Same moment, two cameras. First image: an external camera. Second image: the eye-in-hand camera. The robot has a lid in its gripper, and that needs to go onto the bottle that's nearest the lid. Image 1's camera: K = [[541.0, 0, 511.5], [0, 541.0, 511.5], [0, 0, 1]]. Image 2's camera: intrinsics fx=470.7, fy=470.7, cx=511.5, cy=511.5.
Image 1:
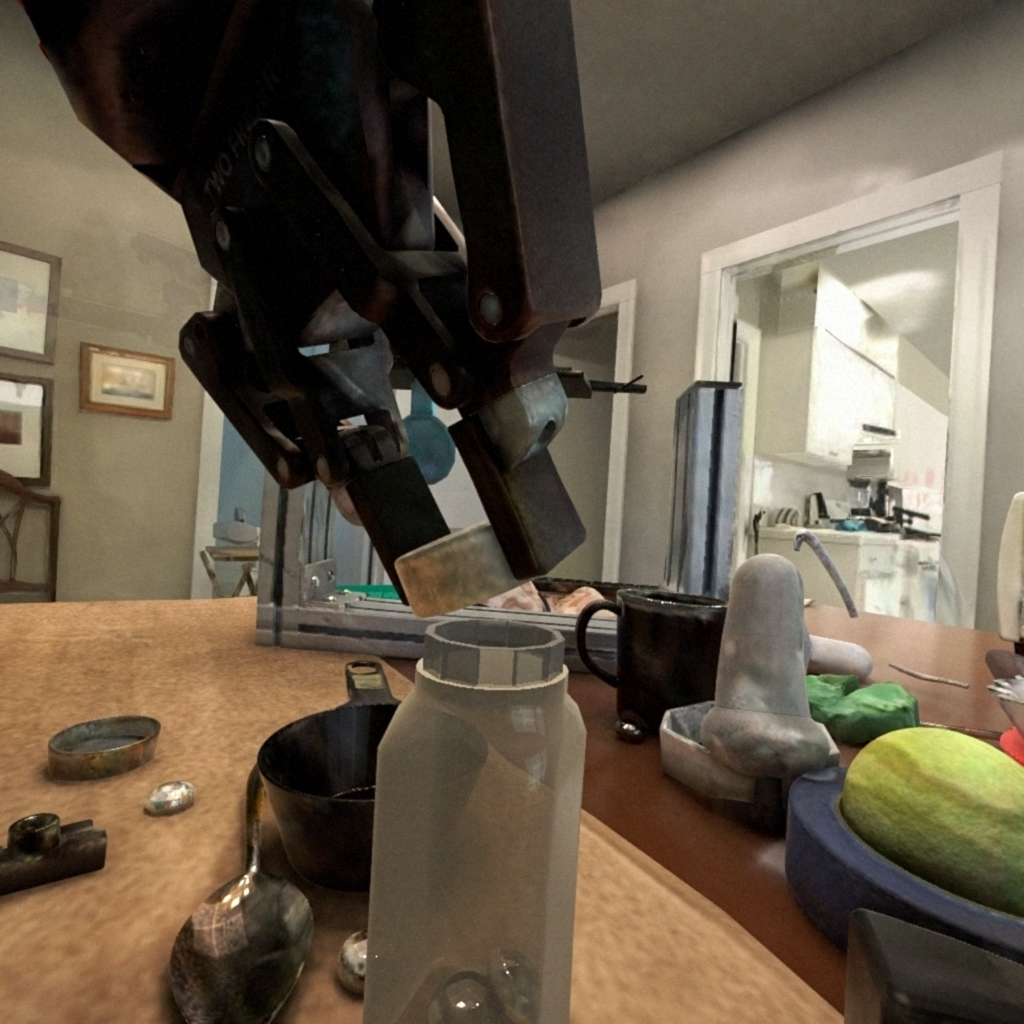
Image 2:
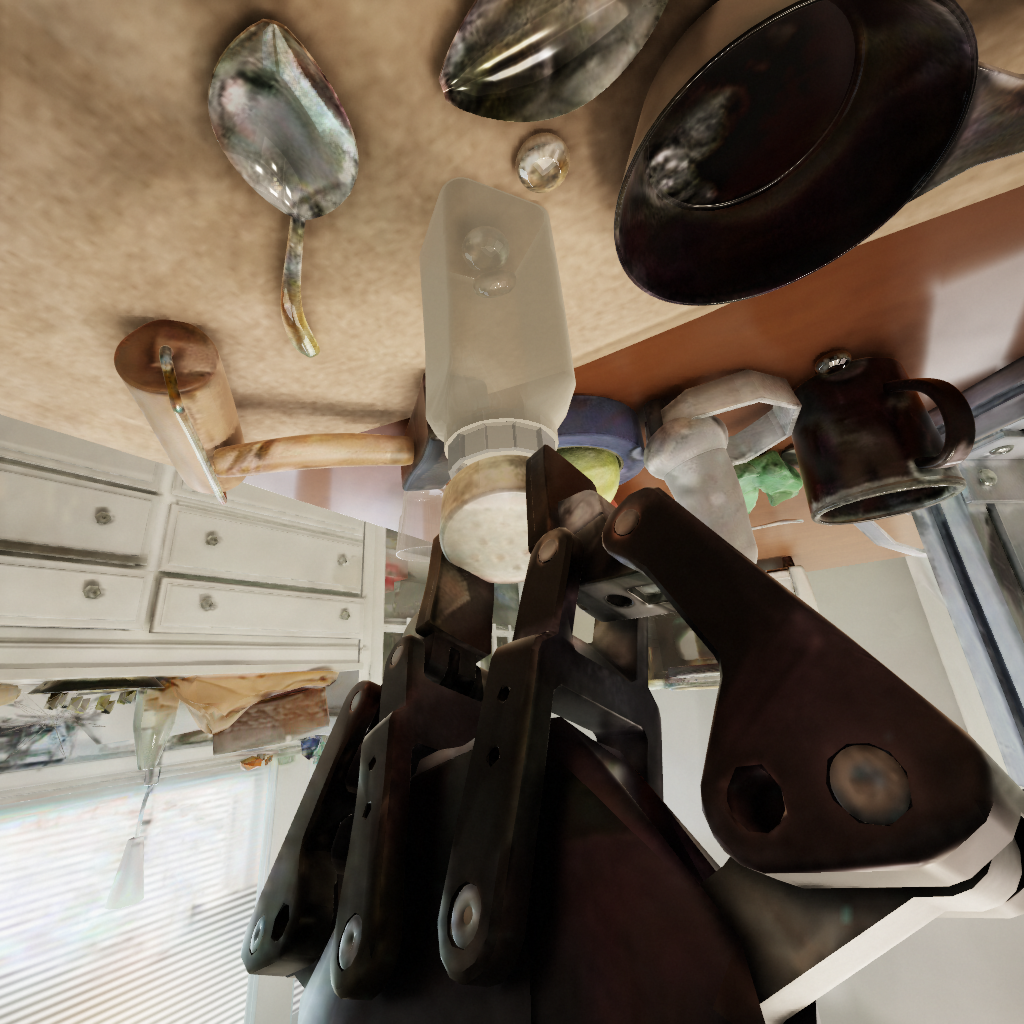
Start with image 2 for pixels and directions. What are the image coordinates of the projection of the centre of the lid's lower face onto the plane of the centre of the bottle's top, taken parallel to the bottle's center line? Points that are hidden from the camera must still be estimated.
[504, 471]
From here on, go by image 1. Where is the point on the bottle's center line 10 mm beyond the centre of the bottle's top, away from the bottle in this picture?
[497, 592]
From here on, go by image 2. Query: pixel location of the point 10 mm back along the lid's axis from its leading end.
[508, 527]
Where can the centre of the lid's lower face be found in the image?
[506, 504]
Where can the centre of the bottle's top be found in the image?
[503, 473]
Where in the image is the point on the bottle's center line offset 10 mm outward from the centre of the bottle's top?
[505, 501]
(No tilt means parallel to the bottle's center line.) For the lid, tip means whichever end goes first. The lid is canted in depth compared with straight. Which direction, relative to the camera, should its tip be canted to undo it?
Toward the camera
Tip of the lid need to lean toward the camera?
Yes
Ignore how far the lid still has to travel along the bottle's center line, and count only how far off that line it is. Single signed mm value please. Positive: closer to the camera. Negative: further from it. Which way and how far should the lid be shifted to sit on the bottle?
-1.5
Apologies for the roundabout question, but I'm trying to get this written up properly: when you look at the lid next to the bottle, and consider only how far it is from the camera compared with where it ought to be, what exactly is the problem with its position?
It's too close to the camera
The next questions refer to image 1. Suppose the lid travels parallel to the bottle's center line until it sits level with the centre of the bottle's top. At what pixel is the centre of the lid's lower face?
[488, 631]
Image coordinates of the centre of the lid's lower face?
[491, 586]
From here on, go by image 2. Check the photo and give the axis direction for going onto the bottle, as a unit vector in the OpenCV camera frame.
[-0.08, -0.94, 0.34]
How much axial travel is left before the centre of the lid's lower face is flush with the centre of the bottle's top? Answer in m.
0.0115 m
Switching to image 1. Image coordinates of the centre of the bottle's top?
[494, 631]
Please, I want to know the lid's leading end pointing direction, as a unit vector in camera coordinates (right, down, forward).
[0.36, 0.93, 0.02]
